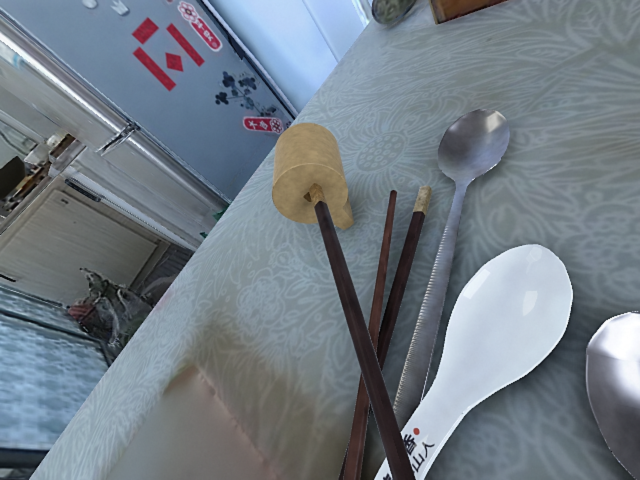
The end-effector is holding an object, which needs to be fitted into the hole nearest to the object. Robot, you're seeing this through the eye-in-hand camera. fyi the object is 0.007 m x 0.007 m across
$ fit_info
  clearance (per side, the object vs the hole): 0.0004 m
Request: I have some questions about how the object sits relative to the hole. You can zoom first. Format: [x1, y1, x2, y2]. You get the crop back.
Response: [270, 150, 370, 250]
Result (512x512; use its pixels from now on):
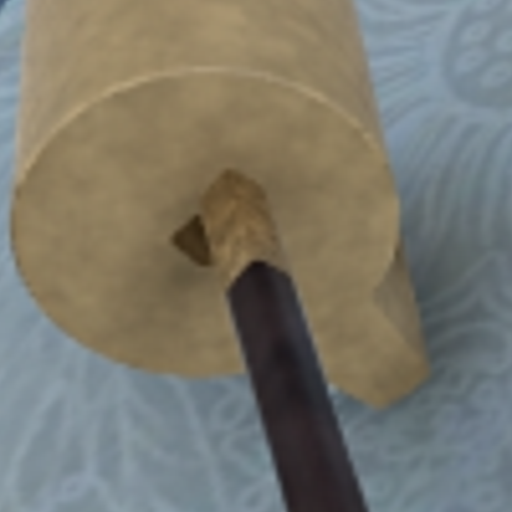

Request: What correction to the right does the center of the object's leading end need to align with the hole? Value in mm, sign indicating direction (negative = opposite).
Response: -3.7

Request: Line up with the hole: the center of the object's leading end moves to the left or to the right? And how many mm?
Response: Left, 3.7 mm

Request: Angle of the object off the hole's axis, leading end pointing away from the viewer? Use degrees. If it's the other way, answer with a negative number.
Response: 6

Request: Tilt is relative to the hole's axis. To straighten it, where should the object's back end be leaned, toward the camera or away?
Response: It should be leaned away from the camera.

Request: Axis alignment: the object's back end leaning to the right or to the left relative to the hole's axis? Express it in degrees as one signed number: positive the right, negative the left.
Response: 6

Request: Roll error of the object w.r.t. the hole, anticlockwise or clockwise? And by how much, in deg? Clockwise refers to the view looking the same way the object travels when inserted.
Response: Hard to tell from this view: somewhere between 4 degrees anticlockwise and 34 degrees anticlockwise. I'd look again from closer, or from another side.

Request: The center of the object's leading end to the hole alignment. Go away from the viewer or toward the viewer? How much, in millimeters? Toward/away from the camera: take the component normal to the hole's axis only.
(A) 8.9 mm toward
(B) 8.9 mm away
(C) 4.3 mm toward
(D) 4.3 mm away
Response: B

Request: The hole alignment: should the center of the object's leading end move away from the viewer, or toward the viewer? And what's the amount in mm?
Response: Away, 8.9 mm
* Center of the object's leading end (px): (230, 194)
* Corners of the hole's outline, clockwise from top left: (166, 239), (206, 206), (246, 238), (206, 270)
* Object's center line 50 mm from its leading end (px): (305, 438)
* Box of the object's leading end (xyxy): [193, 161, 268, 226]
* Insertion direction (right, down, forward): [-0.07, -0.73, 0.68]
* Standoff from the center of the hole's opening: 2.5 mm
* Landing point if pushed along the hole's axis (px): (229, 182)
